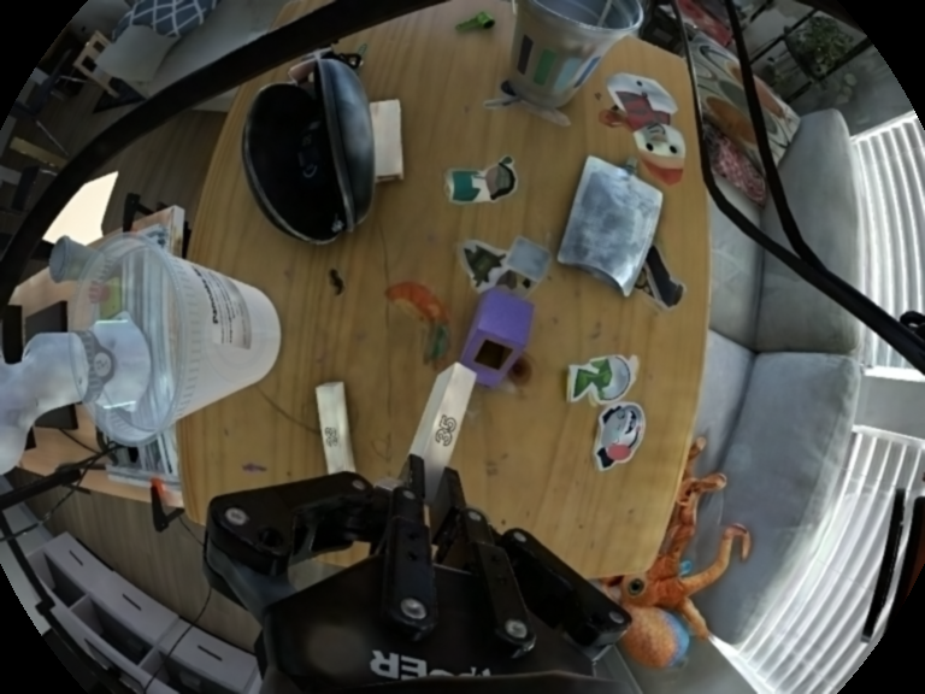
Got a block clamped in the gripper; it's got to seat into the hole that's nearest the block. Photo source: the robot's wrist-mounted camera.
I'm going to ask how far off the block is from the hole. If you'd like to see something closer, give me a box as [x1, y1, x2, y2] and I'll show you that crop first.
[370, 250, 640, 520]
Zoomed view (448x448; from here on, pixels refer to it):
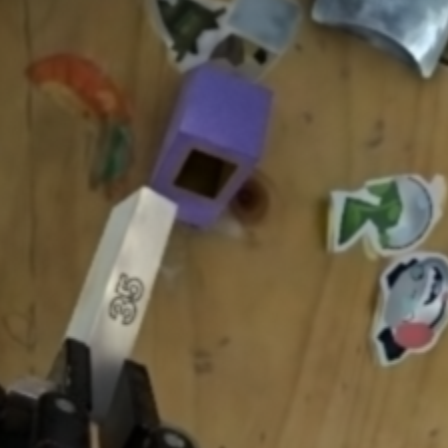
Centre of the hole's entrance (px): [204, 175]
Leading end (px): [144, 206]
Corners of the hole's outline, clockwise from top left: [192, 148], [238, 165], [214, 199], [172, 184]
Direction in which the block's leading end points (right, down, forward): [0.28, -0.80, 0.53]
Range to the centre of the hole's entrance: 21.7 cm
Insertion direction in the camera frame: [0.26, -0.80, 0.54]
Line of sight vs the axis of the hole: 57.2°
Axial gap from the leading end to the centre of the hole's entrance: 23.5 mm
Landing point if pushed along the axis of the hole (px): [162, 151]

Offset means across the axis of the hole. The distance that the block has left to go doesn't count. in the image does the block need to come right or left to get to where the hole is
right

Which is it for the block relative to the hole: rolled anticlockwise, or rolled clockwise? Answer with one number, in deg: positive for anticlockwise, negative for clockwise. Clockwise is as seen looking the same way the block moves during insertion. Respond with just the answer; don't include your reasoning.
-16.0

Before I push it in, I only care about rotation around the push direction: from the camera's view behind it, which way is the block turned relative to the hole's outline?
Clockwise

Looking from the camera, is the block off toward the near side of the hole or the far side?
Near side

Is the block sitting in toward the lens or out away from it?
in

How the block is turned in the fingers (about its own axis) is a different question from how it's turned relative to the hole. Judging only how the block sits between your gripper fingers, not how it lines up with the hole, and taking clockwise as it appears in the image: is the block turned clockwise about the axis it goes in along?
Yes

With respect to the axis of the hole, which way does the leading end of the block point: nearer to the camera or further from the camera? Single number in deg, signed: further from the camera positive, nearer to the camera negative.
-0.6
